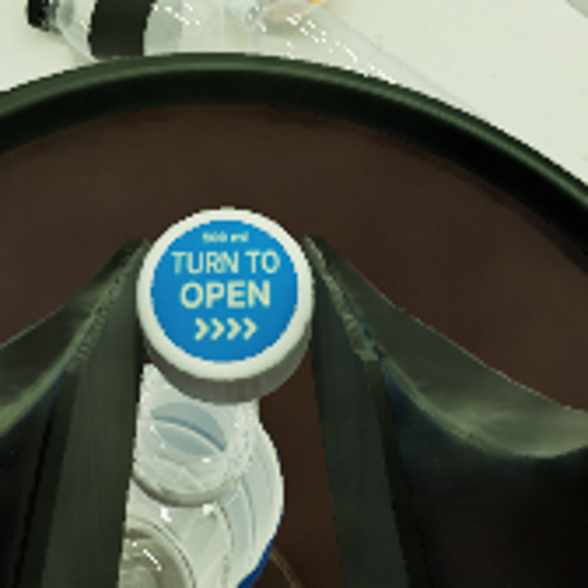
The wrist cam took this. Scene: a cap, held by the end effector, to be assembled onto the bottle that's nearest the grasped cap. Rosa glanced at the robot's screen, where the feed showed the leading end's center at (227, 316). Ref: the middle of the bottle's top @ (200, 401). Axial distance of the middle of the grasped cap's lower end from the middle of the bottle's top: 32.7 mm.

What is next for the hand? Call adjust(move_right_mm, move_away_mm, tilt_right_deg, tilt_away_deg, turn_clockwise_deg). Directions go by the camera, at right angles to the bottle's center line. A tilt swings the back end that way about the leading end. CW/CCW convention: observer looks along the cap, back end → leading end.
adjust(1.1, -1.2, 8, 15, 0)
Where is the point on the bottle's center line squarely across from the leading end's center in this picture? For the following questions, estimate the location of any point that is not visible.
(230, 324)
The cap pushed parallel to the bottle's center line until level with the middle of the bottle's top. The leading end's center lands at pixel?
(197, 394)
